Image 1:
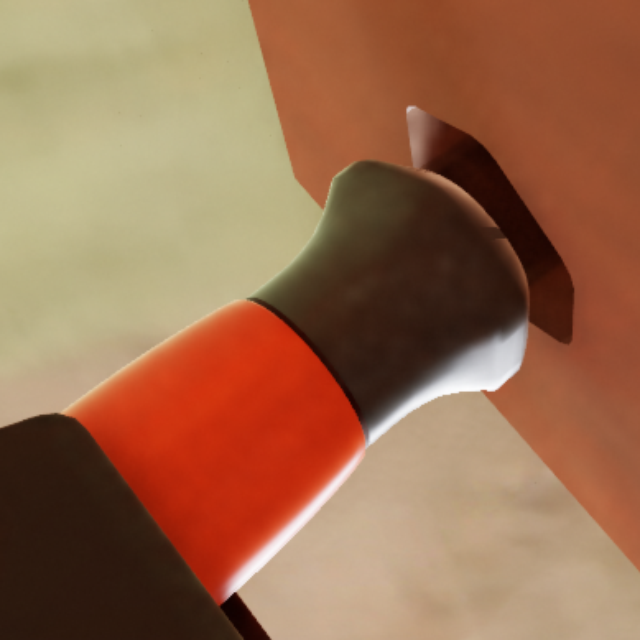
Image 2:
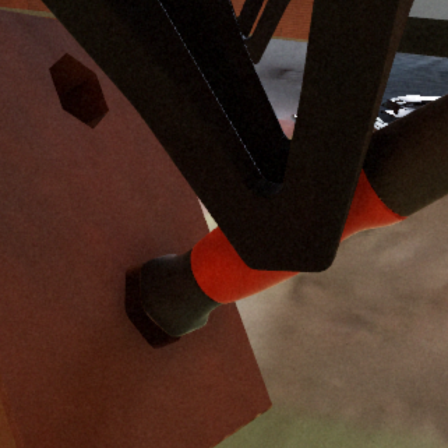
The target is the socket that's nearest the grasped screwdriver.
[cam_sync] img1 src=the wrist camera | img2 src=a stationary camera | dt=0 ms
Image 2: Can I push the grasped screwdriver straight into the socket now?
Not yet. Tilt the grasped screwdriver's tail end 7° down in the image and 4° farther from the camera, pivoting on its leading end. Then push it straight in.
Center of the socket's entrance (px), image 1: (488, 226)
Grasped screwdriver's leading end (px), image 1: (467, 241)
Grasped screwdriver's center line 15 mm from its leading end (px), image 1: (297, 380)
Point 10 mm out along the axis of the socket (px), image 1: (367, 310)
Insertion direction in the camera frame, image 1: [0.80, -0.55, 0.24]
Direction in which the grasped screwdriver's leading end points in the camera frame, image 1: [0.73, -0.58, 0.36]
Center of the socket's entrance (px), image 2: (154, 303)
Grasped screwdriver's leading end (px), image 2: (161, 301)
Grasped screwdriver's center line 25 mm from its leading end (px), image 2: (254, 250)
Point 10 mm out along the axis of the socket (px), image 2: (193, 289)
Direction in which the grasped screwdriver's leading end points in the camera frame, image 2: [-0.68, 0.43, 0.59]
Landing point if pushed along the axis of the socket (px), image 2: (155, 304)
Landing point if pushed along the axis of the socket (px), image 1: (487, 227)
